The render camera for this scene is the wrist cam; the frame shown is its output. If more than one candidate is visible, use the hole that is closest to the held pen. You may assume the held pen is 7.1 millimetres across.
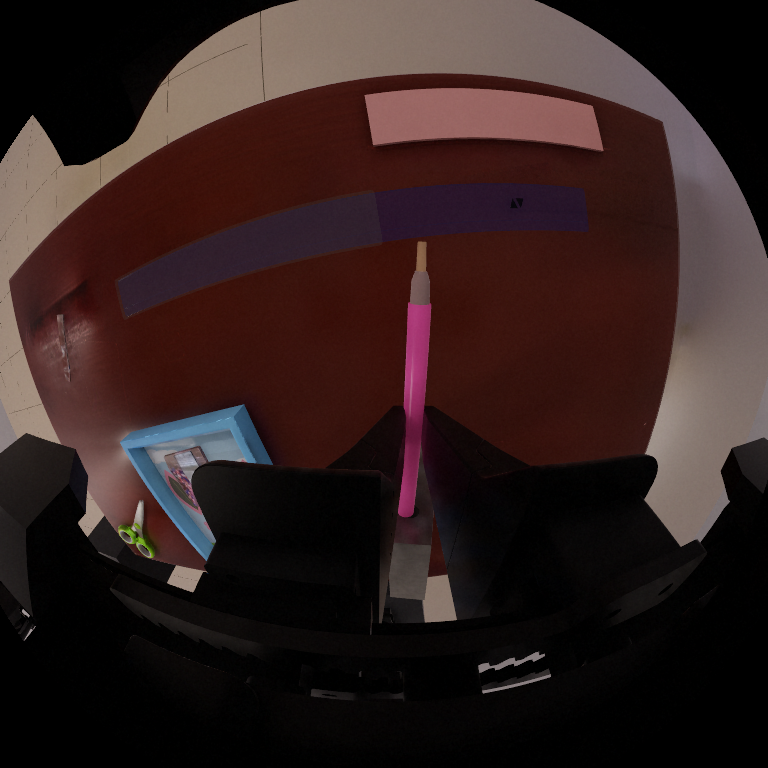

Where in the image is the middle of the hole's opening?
x=410, y=511

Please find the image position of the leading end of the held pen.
x=405, y=511

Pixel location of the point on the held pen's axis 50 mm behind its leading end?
x=413, y=415

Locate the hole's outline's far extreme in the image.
x=410, y=505

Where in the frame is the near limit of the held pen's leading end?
x=405, y=517

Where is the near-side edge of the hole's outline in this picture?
x=410, y=518

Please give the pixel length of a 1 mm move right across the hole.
2.2

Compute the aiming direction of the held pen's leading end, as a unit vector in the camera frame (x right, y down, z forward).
[-0.02, 0.91, 0.41]

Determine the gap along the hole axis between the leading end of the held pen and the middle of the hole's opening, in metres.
0.0021 m

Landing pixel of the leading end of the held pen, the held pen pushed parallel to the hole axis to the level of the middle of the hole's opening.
x=405, y=514

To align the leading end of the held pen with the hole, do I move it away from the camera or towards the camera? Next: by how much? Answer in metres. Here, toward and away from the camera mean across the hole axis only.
away, 0.0018 m

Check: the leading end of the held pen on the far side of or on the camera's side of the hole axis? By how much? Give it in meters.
camera's side, 0.0018 m

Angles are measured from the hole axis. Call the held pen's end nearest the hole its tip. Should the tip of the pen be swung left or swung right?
It should be swung right.

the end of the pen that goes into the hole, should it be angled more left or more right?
right

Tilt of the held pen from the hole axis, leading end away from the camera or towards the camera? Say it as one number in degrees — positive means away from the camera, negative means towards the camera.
1
